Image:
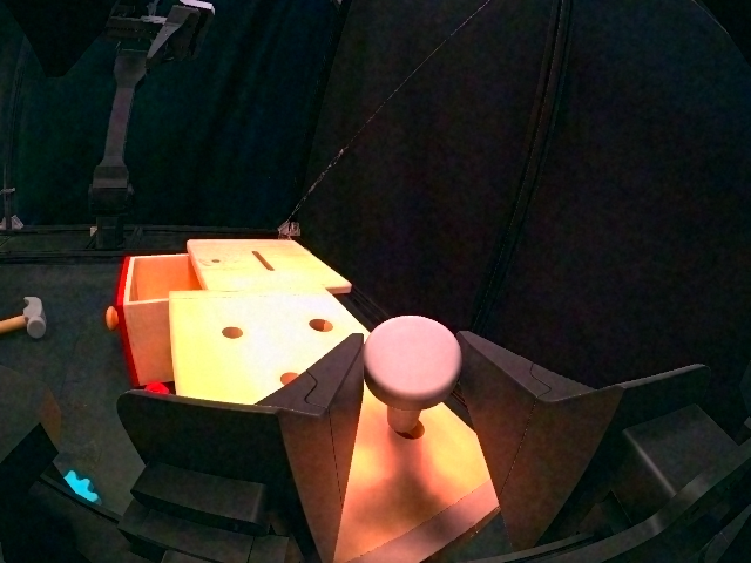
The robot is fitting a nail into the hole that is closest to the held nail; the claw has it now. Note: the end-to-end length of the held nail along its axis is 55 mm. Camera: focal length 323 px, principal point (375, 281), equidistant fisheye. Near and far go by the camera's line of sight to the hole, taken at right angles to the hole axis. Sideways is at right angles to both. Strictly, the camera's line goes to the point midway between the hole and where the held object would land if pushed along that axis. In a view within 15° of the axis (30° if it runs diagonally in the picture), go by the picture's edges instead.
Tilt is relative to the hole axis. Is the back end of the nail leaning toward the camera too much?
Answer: Yes
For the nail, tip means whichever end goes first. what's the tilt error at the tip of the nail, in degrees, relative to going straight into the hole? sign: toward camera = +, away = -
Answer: -26°
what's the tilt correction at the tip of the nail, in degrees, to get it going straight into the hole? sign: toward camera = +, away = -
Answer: +26°
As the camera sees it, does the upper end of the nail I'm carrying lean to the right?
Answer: No
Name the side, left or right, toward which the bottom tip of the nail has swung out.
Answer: right
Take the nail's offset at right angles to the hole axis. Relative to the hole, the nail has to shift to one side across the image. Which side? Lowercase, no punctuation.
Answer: right
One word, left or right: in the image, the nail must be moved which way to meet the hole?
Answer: right
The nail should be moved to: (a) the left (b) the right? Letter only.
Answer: b
